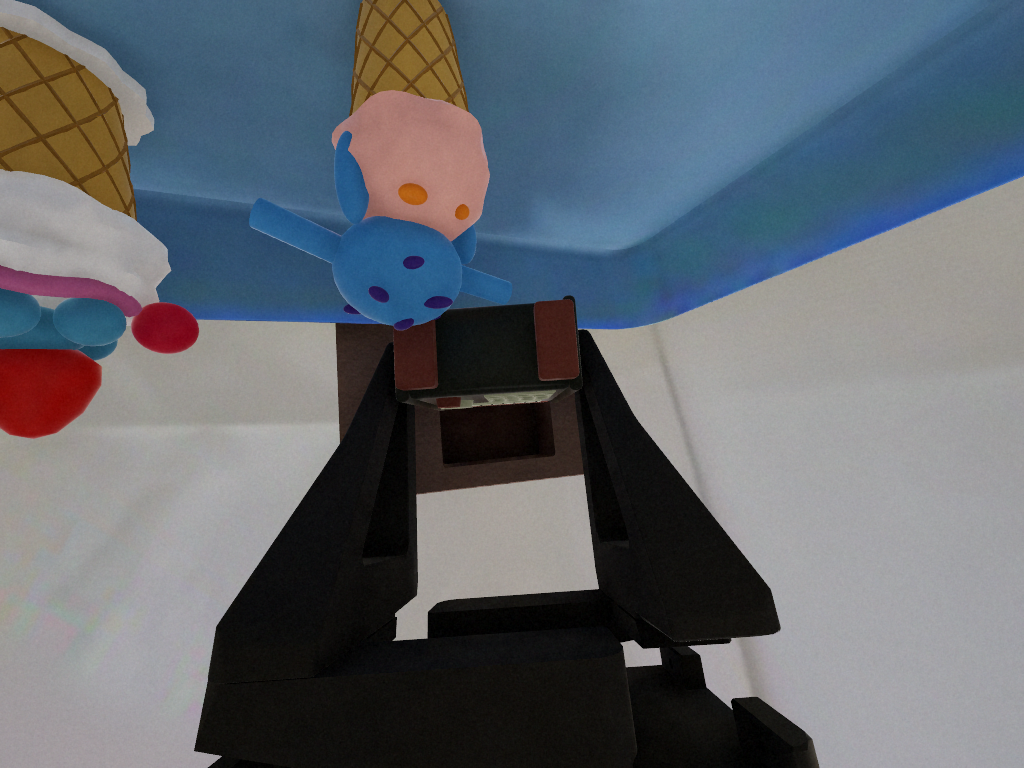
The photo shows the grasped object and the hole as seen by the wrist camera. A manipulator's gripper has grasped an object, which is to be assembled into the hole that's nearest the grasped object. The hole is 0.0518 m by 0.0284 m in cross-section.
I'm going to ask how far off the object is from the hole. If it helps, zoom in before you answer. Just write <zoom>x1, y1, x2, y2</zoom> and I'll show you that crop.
<zoom>370, 240, 640, 510</zoom>
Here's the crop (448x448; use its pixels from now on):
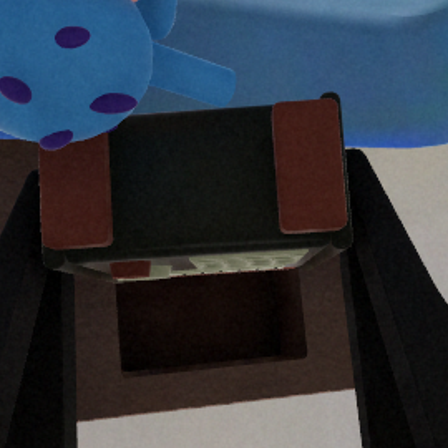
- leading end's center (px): (210, 226)
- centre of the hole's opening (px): (212, 316)
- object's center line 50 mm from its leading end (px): (196, 188)
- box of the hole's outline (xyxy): [114, 258, 308, 378]
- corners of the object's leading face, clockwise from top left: (111, 183), (303, 170), (311, 269), (115, 282)
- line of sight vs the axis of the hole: 8 degrees
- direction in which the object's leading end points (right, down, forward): [0.01, 0.11, 0.99]
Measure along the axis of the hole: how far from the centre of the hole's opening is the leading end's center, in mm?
Hard to tell when looking along the axis: about 6 to 25 mm. A look from the side would help.
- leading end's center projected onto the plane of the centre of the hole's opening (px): (199, 239)
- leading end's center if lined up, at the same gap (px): (225, 313)
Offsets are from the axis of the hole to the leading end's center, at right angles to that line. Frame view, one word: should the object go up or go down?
down
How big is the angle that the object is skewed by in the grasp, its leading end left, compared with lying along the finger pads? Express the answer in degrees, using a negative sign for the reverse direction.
0
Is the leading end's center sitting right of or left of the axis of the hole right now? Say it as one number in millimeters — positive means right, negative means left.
-3.8
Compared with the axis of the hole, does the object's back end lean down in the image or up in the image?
down
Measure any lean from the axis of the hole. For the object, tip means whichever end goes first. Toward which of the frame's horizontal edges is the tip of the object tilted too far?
Toward the top edge
